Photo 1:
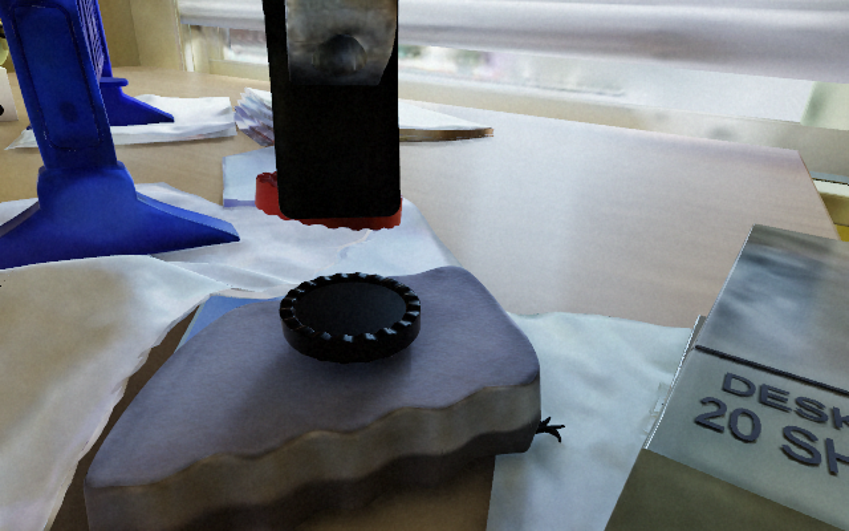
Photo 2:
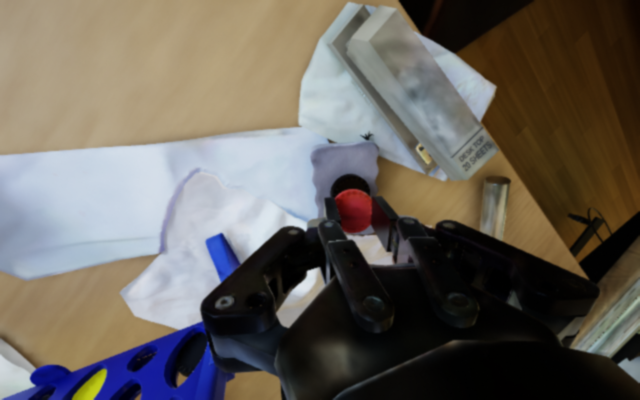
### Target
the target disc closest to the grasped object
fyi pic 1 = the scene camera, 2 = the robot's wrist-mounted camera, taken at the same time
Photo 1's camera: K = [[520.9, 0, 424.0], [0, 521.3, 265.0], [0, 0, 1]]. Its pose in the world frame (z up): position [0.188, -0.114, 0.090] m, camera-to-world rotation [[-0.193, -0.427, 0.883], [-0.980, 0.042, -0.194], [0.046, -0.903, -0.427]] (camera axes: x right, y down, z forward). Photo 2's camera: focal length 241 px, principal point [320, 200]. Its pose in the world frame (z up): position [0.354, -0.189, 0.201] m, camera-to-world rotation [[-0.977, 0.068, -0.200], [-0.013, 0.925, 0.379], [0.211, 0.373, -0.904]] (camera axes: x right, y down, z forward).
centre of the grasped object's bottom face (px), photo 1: [329, 213]
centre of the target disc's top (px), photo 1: [351, 301]
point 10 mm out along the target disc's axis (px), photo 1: [350, 261]
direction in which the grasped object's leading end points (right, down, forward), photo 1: [-0.16, 0.95, 0.26]
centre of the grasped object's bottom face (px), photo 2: [352, 209]
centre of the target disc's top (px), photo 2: [351, 195]
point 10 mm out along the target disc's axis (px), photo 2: [356, 199]
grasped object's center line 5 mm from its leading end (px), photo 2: [354, 211]
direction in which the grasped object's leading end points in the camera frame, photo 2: [-0.06, -0.24, 0.97]
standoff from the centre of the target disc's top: 19 mm
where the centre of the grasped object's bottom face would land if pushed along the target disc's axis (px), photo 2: [344, 200]
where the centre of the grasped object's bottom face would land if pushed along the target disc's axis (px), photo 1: [332, 290]
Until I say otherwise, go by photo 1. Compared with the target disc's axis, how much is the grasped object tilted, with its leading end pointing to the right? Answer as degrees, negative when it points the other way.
-8
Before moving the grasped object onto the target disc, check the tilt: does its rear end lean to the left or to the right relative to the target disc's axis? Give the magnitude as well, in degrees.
8° right
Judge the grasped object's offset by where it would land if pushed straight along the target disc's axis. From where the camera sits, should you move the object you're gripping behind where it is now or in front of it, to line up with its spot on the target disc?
In front
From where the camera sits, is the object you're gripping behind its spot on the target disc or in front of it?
Behind
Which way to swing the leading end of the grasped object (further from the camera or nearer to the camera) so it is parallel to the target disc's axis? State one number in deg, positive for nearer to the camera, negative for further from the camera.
-9
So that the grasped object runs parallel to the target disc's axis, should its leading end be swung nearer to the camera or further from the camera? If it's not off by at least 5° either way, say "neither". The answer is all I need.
further
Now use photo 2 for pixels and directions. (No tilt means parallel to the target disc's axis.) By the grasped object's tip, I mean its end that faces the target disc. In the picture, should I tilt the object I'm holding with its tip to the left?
Yes
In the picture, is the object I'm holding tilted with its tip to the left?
No
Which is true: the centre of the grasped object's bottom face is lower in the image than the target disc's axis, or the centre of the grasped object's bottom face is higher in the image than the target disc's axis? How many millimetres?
4 mm lower
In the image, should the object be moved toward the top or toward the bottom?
Top
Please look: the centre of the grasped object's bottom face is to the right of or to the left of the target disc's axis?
left
